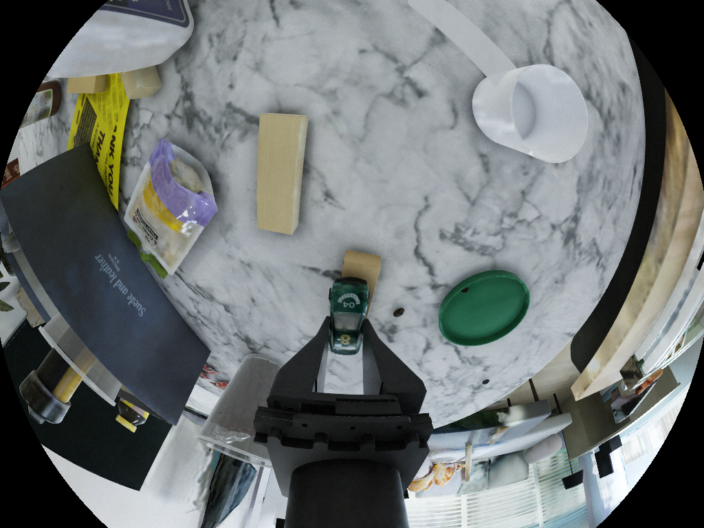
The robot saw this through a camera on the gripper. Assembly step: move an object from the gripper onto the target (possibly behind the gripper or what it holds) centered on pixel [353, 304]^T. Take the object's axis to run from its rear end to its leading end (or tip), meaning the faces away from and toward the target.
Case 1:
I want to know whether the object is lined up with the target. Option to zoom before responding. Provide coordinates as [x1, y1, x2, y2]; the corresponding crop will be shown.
[280, 220, 430, 370]
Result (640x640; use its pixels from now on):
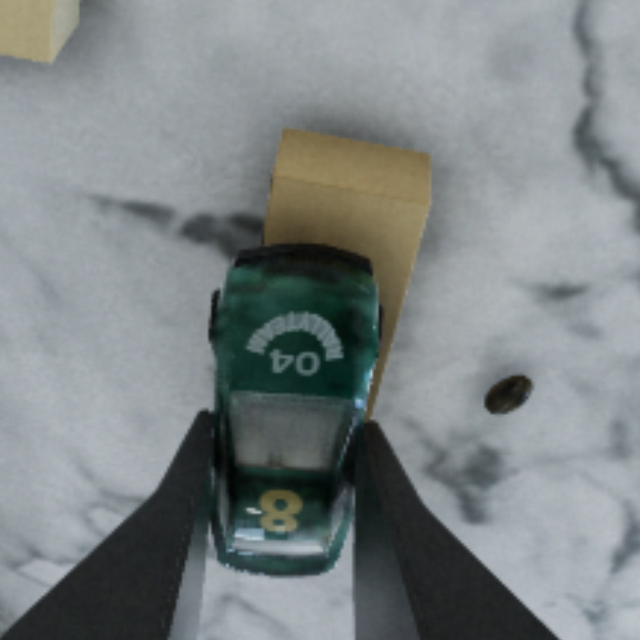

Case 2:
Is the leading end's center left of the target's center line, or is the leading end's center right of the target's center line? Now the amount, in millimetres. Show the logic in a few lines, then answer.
Leading end at (288, 385), target at (315, 358)
Gap along the axis ≈ 3.6 mm
Pushed straight on, it lands at (290, 371)
Its miss has a component of 22.1 px left
Scale that way ≈ 5.65 px/mm
Offset = 22.1 / 5.65 = 3.9 mm
Answer: left, 3.9 mm

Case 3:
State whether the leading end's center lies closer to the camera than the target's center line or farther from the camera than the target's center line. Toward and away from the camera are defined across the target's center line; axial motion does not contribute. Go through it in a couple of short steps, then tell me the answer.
Leading end at (288, 385), target at (315, 358)
Gap along the axis ≈ 3.6 mm
Pushed straight on, it lands at (290, 371)
Its miss has a component of 16.3 px farther from the camera
Scale that way ≈ 4.01 px/mm
Offset = 16.3 / 4.01 = 4.1 mm
Answer: farther

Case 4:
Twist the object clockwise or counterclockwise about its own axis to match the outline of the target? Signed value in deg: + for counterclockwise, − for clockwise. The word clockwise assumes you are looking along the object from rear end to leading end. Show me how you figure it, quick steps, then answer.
Across its leading end, its midline runs from (208, 381) to (367, 389)
Matched to the target, that would run from (209, 376) to (366, 393)
So it's rolled about 4° counterclockwise
Answer: -4

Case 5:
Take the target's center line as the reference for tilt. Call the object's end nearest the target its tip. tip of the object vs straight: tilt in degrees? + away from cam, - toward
+3°

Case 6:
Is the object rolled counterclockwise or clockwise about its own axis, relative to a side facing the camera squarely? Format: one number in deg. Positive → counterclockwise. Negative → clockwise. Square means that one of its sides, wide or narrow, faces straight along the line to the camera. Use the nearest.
-3

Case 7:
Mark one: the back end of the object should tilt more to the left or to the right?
left

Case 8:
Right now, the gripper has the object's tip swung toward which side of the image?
Left
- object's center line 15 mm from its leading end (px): (287, 447)
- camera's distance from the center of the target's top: 18.7 cm
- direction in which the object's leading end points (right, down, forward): [-0.01, -0.54, 0.84]
